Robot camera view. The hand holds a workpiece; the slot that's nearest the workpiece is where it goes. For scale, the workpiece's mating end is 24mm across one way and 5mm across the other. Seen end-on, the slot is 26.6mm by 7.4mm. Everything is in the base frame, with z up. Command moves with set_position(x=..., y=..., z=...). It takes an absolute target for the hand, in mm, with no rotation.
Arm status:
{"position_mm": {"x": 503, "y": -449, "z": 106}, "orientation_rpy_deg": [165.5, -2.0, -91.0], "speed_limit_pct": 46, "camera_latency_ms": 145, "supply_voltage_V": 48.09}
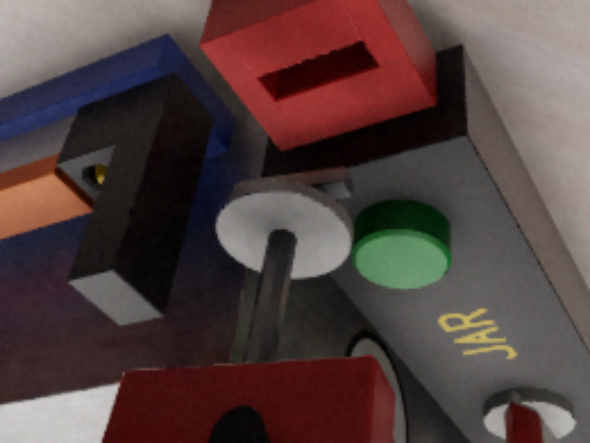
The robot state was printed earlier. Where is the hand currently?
{"x": 503, "y": -449, "z": 106}
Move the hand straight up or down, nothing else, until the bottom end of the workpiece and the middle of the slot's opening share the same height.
set_position(x=503, y=-449, z=74)
